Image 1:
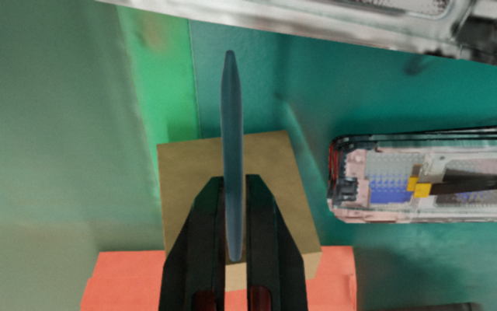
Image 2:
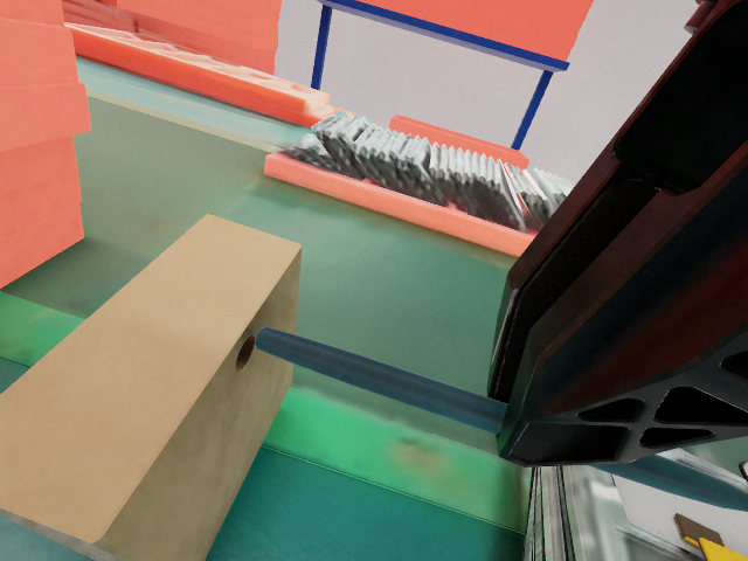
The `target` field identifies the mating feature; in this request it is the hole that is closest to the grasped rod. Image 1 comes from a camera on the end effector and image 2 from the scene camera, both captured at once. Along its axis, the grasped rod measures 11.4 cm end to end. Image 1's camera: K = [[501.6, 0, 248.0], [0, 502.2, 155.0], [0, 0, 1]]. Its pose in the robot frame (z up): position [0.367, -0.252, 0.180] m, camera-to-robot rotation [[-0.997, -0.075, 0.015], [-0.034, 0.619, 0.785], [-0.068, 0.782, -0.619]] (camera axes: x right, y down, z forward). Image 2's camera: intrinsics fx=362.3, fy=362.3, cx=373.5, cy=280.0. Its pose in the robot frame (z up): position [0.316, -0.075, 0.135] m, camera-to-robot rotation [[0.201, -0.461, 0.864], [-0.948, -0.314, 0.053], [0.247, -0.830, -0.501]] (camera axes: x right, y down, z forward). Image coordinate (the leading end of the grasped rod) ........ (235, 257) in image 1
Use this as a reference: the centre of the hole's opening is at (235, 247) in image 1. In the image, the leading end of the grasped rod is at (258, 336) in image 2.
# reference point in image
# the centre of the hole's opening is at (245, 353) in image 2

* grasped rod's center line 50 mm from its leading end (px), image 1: (233, 191)
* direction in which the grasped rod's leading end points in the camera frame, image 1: [-0.01, 0.63, 0.77]
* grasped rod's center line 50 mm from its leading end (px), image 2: (478, 411)
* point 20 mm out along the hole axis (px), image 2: (328, 382)
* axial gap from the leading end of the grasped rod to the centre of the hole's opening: 2.7 mm
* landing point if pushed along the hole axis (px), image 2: (246, 332)
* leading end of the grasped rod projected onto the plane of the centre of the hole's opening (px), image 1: (235, 260)
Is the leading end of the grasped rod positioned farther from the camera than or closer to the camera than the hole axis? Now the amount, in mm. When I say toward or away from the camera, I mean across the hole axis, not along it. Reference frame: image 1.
closer, 6.5 mm
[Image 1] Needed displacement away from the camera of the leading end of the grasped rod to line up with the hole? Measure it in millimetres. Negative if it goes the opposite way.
6.5
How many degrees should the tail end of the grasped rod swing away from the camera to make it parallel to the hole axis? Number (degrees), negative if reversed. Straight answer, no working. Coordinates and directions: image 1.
-1
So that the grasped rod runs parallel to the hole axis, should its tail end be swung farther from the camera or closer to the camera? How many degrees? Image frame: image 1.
closer, 1 degree
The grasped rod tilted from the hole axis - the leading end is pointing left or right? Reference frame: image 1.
right
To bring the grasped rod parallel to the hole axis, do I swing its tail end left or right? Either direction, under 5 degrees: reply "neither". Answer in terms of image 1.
neither
